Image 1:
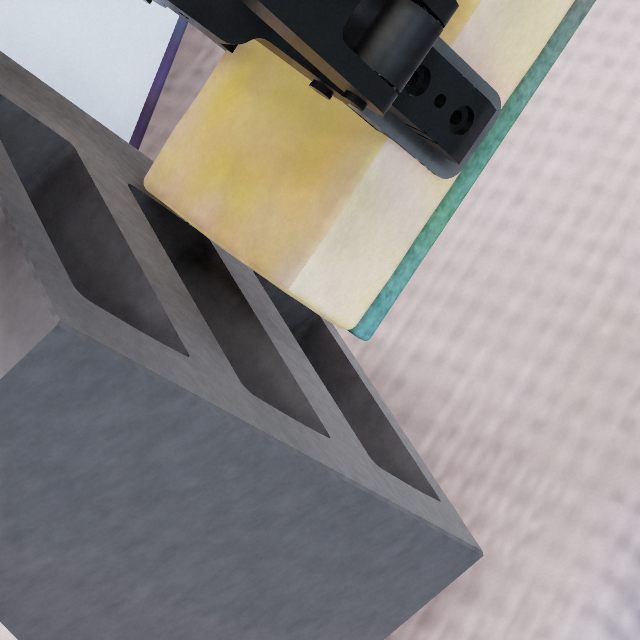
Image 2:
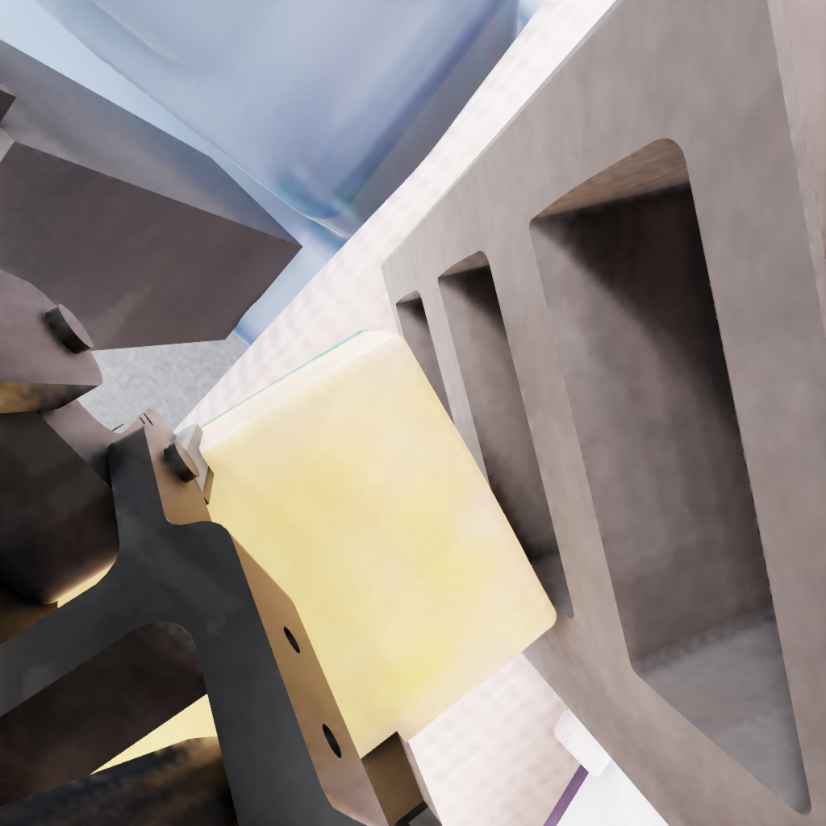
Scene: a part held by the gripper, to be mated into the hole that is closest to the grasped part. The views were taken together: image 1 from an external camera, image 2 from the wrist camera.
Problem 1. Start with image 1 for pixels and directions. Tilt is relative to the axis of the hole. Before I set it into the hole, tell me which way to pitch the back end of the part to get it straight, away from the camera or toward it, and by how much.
Toward the camera by 9°
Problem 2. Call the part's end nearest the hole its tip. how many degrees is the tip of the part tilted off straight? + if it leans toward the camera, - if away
+9°
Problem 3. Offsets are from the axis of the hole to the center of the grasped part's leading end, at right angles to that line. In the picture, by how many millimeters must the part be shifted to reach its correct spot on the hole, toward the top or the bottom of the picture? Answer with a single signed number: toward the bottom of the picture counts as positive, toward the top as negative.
+4.4 mm
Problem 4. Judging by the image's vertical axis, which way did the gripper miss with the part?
Up
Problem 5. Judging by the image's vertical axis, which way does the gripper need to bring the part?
Down
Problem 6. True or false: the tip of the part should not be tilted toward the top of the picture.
False
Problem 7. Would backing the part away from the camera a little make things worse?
Yes
